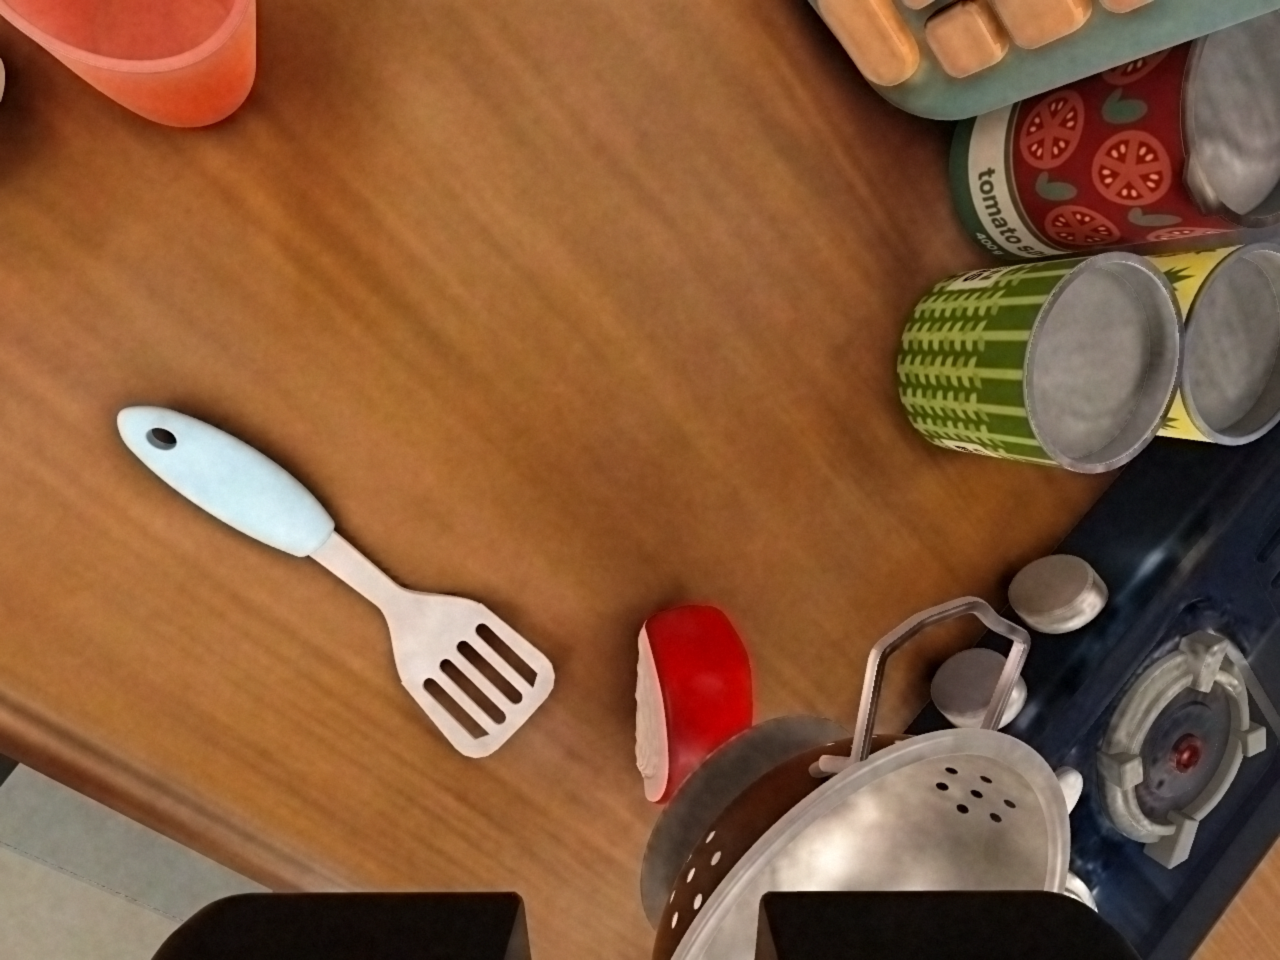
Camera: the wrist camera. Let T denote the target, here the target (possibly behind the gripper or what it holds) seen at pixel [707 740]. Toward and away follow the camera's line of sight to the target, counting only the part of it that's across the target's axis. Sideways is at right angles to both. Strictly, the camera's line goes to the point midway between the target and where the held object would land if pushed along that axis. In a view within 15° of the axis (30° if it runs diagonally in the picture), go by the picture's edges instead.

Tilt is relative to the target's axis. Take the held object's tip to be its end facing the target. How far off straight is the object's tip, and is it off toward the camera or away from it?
7°, toward the camera

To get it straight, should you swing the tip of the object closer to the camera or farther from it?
farther

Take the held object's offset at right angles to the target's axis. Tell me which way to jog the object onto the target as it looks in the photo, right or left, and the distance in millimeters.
Right, 4.9 millimeters
